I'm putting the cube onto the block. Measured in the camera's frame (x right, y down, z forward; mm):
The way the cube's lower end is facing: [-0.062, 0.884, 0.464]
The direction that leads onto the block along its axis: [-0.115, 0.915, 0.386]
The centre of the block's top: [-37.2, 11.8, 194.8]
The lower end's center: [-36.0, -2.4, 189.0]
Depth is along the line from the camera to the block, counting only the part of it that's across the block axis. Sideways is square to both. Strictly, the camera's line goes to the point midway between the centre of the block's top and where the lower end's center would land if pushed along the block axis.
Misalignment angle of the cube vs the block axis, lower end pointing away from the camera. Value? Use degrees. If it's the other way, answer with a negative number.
4
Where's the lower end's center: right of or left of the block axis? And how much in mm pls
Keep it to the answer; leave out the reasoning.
1 mm left
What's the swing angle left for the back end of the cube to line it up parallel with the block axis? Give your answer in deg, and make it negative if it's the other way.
-4
